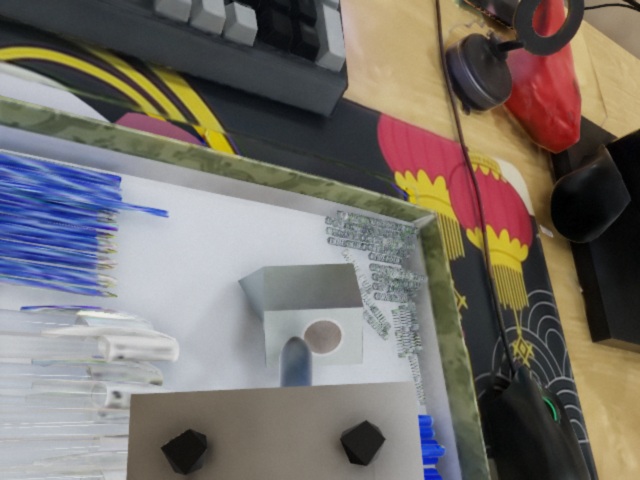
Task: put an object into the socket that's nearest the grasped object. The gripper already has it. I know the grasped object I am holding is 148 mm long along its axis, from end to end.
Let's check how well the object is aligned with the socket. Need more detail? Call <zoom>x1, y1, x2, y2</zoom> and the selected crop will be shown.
<zoom>210, 290, 350, 430</zoom>
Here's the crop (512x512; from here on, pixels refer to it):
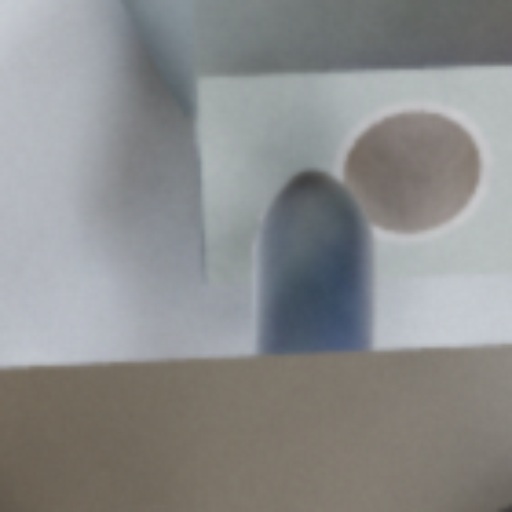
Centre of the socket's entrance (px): (412, 173)
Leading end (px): (313, 194)
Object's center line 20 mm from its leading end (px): (313, 287)
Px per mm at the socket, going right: 8.9
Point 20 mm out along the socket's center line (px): (424, 278)
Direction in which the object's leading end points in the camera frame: [-0.04, -0.33, 0.94]
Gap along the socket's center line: 3.3 mm
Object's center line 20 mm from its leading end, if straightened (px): (318, 302)
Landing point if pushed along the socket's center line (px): (312, 178)

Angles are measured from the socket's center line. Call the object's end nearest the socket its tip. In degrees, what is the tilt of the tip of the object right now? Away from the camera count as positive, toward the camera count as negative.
+5°
